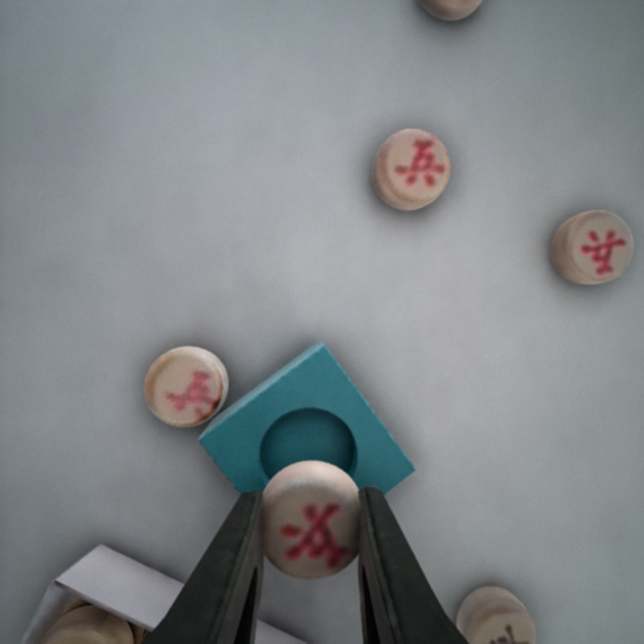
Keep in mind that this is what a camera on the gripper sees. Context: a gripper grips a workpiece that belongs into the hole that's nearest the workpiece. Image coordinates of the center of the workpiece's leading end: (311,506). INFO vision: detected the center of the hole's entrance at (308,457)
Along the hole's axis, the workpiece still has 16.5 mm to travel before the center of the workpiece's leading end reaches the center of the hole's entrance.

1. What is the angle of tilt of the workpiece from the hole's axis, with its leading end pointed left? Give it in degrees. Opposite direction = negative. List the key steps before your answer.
Leading end at (311,506)
10 mm back along its center line: (310,531)
If it were straight, that would be at (314,527)
The difference has a component of 3.8 px left
At about 4.34 px/mm, that's 3.8 / 4.34 = 0.9 mm
Its back end leans asin(0.9 / 10) = 5° that way, so its leading end points right
Answer: -5
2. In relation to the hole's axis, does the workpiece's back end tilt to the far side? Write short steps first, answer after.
If it were straight, the workpiece would be seen about 27° from end-on
It's seen about 32° from end-on
Its back end leans 32 - 27 = 5° to the far side, so its leading end points to the near side
Answer: yes
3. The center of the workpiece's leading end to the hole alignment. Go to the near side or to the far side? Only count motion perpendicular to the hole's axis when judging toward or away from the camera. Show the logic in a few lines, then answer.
Leading end at (311,506), hole at (308,457)
Gap along the axis ≈ 16.5 mm
Pushed straight in, it lands at (308,479)
Its miss has a component of 21.7 px to the far side
Scale that way ≈ 3.29 px/mm
Offset = 21.7 / 3.29 = 6.6 mm
Answer: near side
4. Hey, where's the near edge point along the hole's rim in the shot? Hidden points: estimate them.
(302,407)
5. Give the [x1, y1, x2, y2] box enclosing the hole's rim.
[258, 407, 357, 507]
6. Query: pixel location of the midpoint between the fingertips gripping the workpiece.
(311,504)
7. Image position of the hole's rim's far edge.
(314,506)
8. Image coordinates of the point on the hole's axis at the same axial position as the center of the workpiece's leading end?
(311,480)
